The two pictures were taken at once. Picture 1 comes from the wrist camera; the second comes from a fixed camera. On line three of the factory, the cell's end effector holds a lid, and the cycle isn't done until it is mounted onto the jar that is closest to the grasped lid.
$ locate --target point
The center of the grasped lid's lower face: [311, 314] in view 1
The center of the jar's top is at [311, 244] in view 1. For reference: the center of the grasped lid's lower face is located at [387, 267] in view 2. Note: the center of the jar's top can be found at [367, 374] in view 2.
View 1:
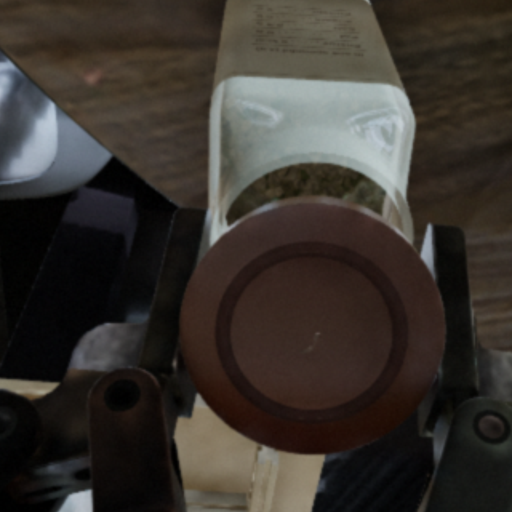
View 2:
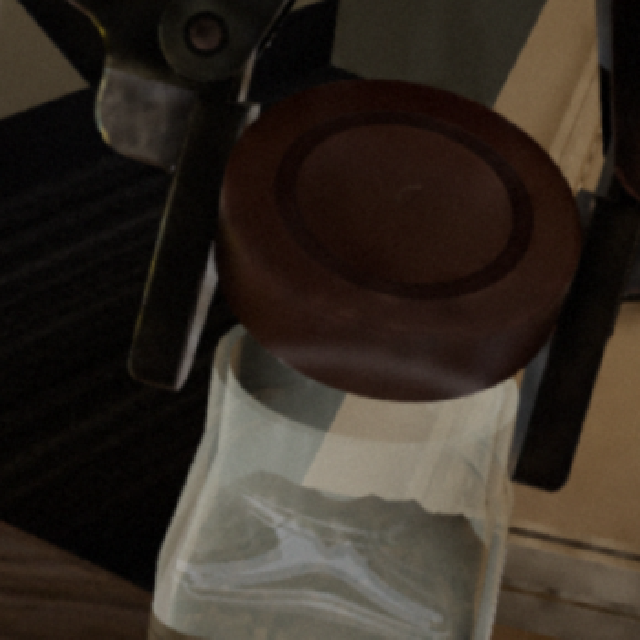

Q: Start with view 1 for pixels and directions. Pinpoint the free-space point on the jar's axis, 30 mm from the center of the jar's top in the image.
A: [321, 351]
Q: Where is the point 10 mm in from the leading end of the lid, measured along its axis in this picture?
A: [310, 331]
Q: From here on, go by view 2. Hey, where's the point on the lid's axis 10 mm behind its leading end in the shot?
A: [401, 213]
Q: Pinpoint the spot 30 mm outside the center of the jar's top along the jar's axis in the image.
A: [402, 152]
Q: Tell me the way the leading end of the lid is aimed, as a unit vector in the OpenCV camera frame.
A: [-0.14, 0.69, 0.71]
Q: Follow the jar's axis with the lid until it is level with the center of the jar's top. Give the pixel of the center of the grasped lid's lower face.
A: [374, 348]
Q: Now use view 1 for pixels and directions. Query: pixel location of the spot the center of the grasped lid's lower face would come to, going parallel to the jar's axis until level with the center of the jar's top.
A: [308, 277]
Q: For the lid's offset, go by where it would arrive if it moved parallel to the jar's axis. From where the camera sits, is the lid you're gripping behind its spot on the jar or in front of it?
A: Behind
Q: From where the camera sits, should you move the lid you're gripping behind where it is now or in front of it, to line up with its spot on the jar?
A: In front
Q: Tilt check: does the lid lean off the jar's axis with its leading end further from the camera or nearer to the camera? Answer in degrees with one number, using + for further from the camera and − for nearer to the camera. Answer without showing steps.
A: +23
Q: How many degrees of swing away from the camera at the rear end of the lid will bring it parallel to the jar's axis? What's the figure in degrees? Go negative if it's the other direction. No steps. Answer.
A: +23
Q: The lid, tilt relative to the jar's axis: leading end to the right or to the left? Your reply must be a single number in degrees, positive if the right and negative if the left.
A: +2
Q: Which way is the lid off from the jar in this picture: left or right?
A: left
